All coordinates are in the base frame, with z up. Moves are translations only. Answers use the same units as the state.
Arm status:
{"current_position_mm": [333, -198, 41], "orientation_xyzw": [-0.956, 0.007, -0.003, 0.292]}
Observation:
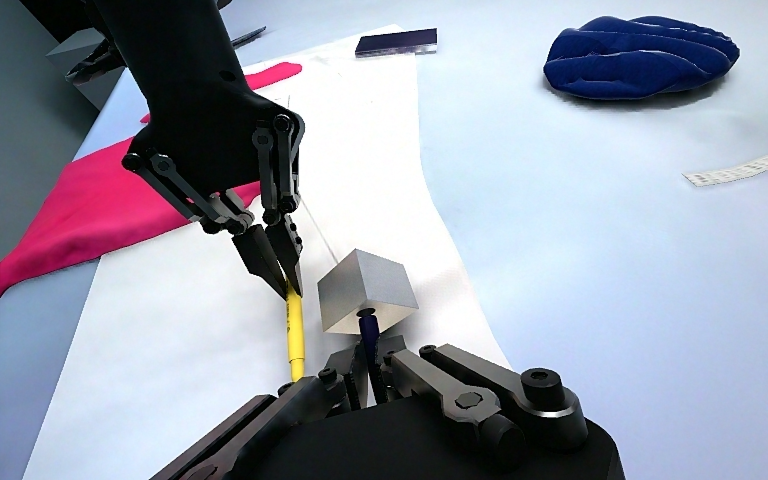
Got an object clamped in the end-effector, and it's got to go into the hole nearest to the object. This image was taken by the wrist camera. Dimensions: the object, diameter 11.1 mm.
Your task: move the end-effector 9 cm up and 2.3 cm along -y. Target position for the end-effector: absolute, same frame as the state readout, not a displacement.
[333, -221, 131]
